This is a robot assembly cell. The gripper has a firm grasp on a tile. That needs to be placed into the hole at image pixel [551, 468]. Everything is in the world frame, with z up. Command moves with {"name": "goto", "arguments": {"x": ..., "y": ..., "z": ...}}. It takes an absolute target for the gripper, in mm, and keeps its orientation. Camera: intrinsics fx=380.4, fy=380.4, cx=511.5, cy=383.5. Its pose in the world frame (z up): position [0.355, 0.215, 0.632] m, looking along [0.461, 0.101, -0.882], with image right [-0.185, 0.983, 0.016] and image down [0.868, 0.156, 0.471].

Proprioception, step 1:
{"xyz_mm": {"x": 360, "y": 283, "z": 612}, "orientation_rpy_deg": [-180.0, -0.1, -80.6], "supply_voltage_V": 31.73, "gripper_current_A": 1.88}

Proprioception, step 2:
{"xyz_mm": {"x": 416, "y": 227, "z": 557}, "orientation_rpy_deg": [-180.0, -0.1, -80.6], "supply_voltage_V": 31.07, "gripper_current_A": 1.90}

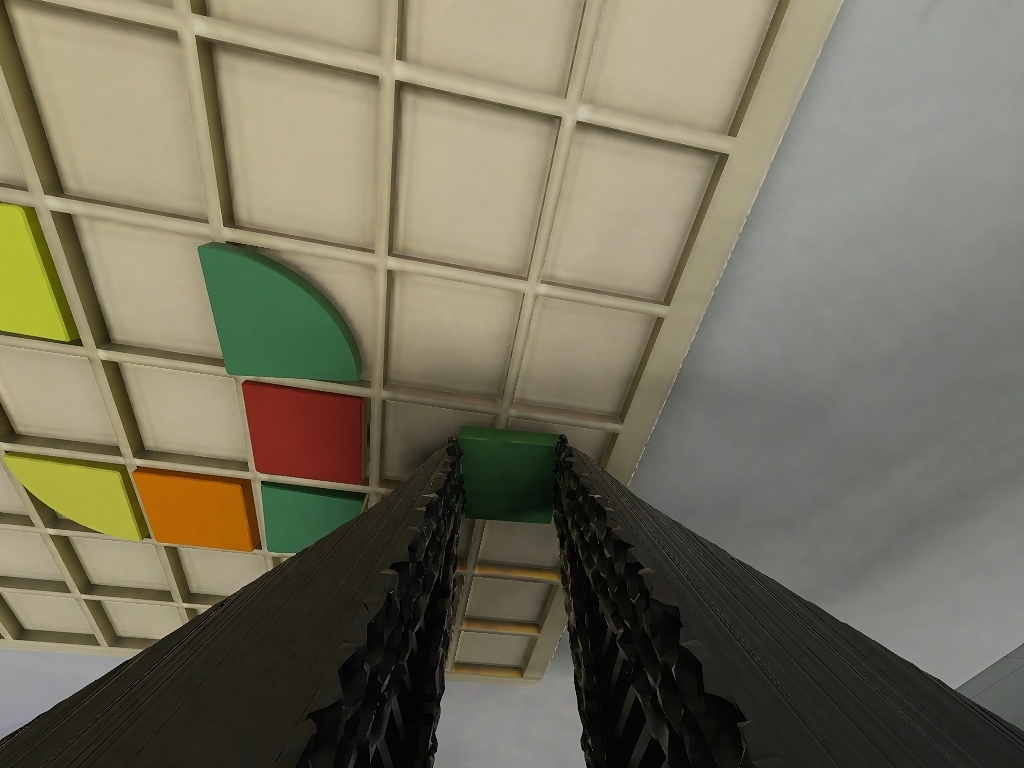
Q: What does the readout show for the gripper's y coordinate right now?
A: 227 mm

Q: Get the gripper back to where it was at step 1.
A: {"name": "goto", "arguments": {"x": 360, "y": 283, "z": 612}}

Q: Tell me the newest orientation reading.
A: [-180.0, -0.1, -80.6]

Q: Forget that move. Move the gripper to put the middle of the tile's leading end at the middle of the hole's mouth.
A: {"name": "goto", "arguments": {"x": 414, "y": 238, "z": 557}}
